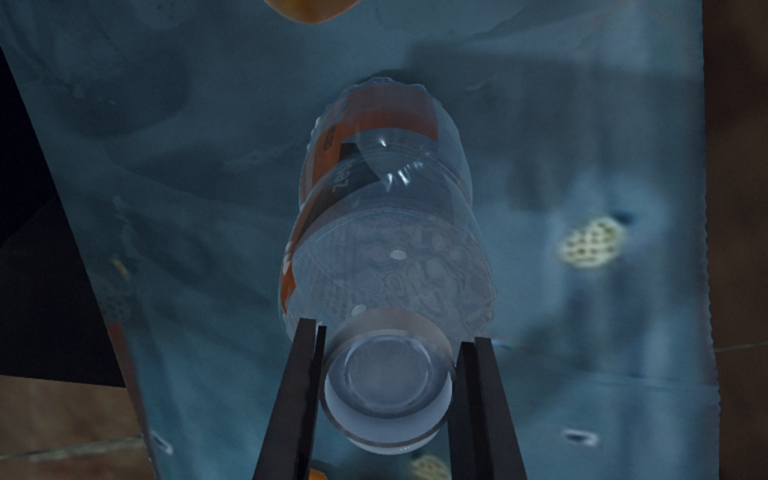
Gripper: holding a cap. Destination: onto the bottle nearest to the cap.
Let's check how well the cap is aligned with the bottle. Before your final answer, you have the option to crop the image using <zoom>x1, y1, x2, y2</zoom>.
<zoom>180, 110, 550, 480</zoom>
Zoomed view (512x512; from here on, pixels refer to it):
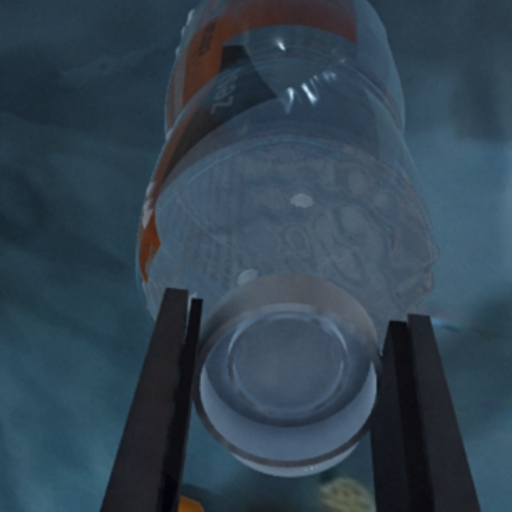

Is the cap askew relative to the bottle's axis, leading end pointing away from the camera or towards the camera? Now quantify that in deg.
4° away

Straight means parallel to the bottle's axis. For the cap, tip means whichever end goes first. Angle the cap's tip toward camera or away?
toward

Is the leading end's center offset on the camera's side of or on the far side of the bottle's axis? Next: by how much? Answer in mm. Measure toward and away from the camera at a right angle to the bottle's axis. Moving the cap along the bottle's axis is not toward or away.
20.3 mm to the camera's side

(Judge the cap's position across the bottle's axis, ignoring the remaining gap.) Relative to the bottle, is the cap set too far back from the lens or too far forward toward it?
Too far forward toward the lens, 20.3 mm.
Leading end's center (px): [287, 351]
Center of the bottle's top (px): [291, 419]
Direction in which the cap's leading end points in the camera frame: [0.00, -0.37, 0.93]
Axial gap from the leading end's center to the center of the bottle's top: 5.3 mm
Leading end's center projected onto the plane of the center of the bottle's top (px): [287, 335]
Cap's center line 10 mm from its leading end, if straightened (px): [288, 384]
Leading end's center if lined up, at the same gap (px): [291, 436]
